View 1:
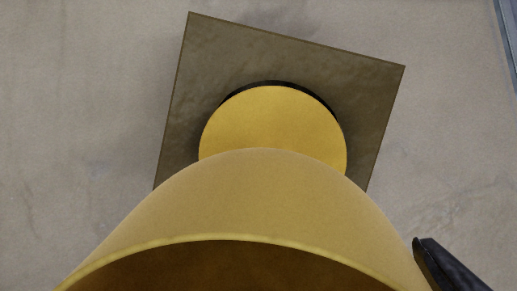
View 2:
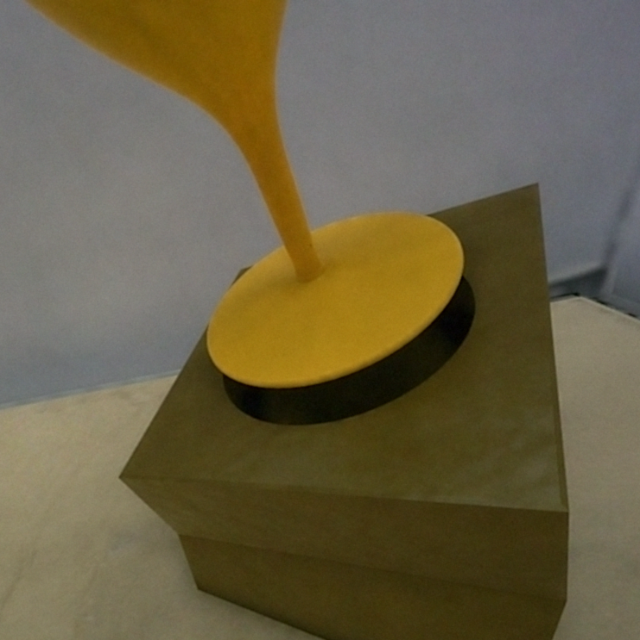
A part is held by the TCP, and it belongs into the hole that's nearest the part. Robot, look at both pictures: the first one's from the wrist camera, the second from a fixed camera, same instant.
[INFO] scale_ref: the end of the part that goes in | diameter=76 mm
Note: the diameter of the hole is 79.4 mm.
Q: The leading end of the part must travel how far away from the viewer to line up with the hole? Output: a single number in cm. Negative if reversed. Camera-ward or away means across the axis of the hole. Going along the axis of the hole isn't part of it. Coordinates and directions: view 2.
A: 0.0

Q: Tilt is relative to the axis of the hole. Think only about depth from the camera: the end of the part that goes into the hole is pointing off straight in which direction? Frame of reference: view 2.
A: Away from the camera

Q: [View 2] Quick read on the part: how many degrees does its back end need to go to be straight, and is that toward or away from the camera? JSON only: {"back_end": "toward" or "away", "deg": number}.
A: {"back_end": "away", "deg": 3.6}

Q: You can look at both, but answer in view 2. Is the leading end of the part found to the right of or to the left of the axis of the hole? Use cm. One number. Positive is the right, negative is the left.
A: 0.1
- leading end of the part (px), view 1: (272, 158)
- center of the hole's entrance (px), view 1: (272, 153)
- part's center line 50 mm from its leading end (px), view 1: (269, 194)
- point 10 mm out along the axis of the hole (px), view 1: (271, 157)
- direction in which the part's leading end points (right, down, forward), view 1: [0.05, -0.27, 0.96]
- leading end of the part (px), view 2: (319, 296)
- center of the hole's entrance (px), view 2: (331, 331)
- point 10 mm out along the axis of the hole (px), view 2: (321, 306)
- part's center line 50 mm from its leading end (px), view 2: (254, 126)
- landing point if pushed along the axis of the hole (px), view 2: (333, 330)
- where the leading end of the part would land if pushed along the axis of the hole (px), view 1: (273, 152)
